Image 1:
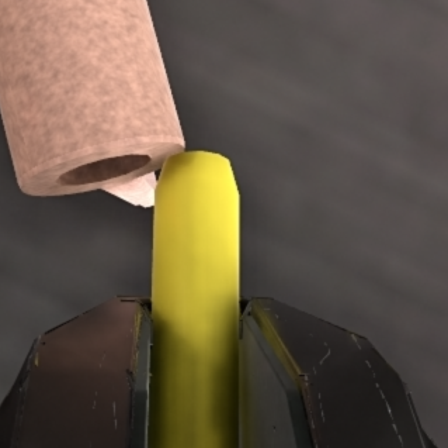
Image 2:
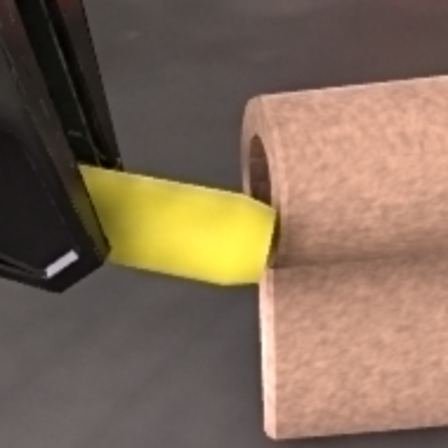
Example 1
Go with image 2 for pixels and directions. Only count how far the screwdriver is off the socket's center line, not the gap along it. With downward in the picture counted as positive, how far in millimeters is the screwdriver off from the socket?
+5.9 mm
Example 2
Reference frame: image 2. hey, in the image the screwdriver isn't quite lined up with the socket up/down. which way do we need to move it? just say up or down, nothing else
up
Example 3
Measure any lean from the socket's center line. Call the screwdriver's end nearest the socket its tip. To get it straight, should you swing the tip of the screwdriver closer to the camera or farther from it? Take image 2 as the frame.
farther
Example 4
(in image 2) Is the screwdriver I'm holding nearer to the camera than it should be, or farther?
It's nearer than it should be.
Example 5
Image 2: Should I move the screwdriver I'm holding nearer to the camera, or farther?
I should move it farther.
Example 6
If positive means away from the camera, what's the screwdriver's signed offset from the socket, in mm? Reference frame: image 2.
-7.2 mm
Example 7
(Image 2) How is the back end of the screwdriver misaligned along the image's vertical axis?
Tilted up
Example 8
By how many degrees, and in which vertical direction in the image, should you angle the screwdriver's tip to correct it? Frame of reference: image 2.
16.9° up
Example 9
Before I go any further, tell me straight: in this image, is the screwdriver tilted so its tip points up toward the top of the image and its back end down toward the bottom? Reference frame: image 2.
No
